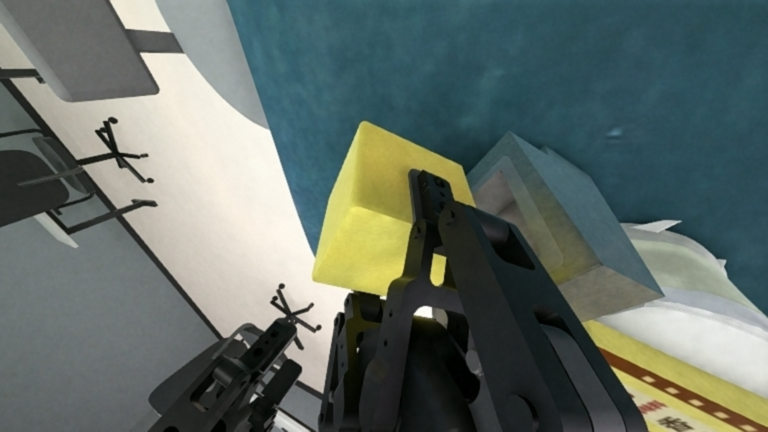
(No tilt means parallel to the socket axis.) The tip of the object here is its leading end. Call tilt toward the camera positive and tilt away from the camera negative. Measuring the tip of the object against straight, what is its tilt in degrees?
-4°
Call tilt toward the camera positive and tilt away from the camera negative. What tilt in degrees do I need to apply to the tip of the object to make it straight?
+4°
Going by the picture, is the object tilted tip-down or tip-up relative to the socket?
tip-up
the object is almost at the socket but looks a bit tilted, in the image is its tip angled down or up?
its tip is angled up.
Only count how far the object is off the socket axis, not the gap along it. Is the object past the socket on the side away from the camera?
Yes
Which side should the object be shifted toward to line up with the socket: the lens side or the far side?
the lens side
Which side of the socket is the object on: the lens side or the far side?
the far side
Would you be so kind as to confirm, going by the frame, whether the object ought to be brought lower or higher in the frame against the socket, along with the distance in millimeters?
Higher, 6.2 mm
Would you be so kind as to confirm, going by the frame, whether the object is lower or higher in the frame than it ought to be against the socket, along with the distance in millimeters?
Lower, 6.2 mm
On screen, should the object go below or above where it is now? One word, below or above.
above
